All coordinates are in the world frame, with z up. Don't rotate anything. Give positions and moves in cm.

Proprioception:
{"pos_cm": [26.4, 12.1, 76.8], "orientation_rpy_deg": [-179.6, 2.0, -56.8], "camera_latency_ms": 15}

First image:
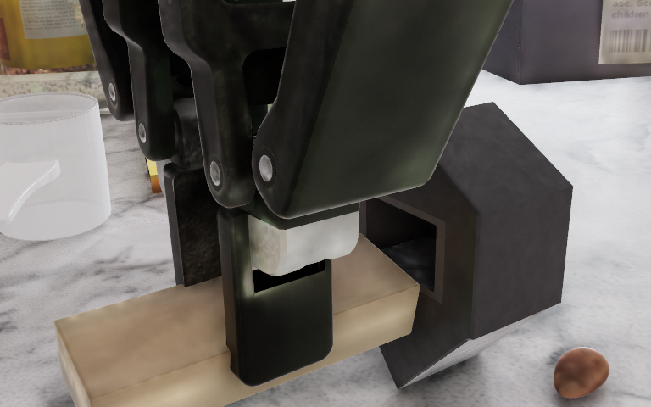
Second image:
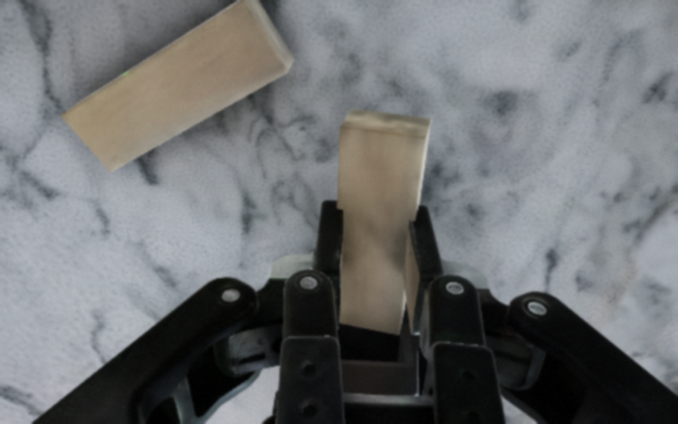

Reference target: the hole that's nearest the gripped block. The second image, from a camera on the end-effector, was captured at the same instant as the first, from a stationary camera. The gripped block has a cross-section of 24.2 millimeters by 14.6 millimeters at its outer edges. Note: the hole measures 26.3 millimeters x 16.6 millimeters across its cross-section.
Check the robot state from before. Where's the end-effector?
[26.4, 12.1, 76.8]

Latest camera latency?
15 ms
